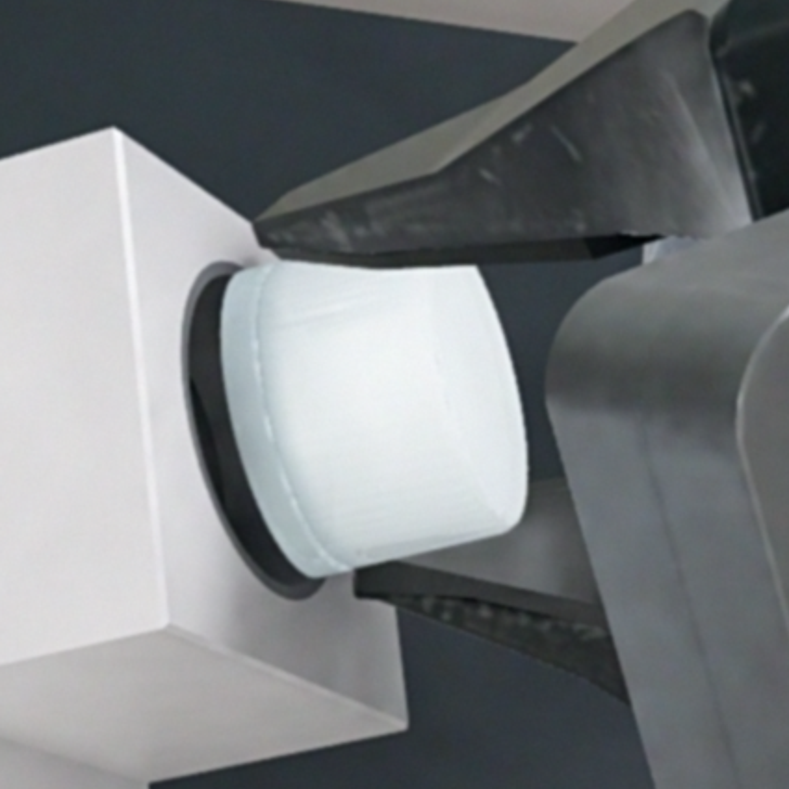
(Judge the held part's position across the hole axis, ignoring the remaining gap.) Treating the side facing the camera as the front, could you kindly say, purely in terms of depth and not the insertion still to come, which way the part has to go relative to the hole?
Toward the back
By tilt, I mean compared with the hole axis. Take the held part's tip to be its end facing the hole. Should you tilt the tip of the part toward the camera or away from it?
away
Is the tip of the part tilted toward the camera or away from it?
toward
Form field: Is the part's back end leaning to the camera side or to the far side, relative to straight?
The back end leans 5° to the far side.
